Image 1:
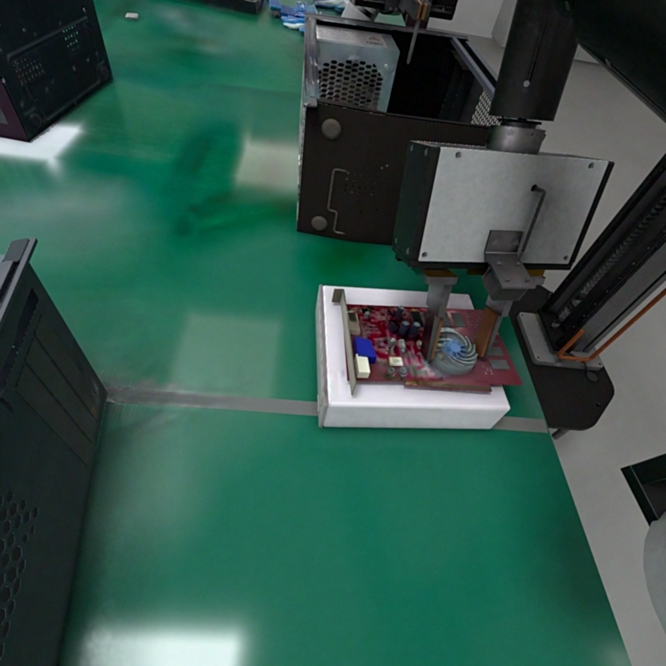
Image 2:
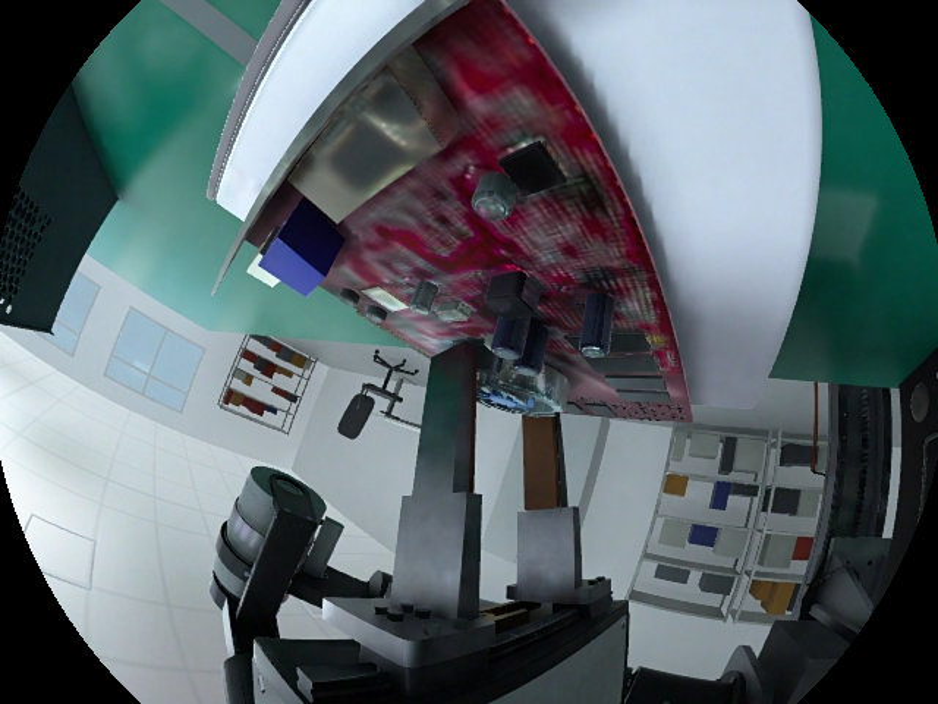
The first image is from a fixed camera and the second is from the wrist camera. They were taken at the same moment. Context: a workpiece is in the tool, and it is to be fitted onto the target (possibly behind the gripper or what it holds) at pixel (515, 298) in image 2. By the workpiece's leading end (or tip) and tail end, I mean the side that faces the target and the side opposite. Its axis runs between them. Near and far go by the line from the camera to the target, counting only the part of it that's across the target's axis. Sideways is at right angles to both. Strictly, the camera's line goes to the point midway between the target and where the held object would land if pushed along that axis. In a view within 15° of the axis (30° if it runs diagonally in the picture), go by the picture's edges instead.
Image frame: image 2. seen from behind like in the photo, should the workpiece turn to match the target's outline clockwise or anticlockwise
clockwise
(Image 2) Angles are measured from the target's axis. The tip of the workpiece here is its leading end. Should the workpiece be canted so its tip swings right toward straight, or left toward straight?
Right
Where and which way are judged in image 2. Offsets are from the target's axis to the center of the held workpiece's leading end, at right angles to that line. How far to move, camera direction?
16.8 mm toward the camera.
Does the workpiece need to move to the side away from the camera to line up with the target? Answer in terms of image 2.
No
